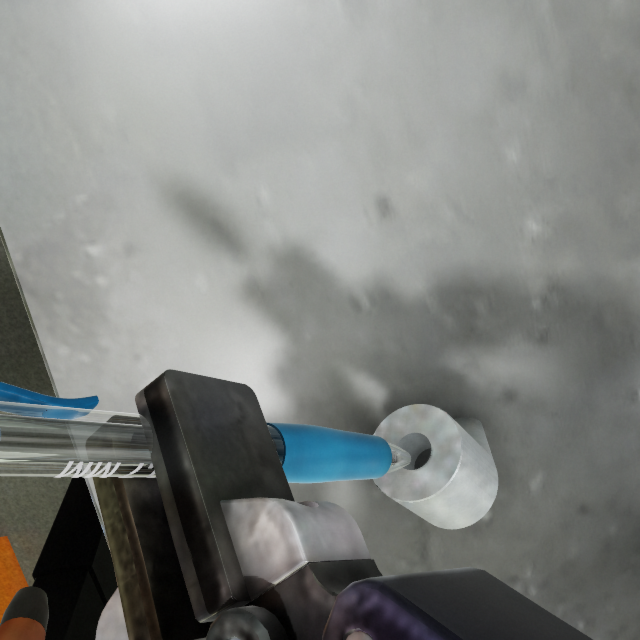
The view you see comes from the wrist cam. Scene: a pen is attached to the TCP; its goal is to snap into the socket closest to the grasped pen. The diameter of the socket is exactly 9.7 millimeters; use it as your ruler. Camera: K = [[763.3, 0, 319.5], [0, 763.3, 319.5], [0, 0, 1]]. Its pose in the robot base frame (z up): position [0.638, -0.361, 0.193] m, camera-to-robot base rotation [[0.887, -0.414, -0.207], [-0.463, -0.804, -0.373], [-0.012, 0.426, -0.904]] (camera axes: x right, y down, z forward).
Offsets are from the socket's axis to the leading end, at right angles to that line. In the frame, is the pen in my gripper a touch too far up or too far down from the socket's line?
down

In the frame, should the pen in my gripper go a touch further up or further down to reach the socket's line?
up

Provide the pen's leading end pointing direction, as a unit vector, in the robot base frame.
[0.29, -0.70, -0.65]

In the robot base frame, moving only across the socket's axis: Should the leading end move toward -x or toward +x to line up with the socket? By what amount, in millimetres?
+x, 2 mm

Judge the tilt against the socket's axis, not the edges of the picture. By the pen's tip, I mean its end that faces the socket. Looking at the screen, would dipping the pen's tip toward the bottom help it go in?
Yes

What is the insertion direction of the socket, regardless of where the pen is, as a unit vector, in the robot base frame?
[0.09, -0.86, -0.51]

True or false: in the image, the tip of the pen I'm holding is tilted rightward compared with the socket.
True

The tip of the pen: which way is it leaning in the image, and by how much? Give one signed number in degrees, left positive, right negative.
-8°
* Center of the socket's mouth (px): [413, 451]
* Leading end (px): [405, 458]
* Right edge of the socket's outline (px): [431, 447]
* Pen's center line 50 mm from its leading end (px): [277, 452]
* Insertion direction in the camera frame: [0.48, 0.44, 0.76]
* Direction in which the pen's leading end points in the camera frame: [0.59, 0.17, 0.79]
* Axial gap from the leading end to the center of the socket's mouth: 2 mm
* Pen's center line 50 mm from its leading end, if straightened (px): [304, 382]
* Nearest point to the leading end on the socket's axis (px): [410, 448]
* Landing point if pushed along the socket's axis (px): [408, 461]
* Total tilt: 17°
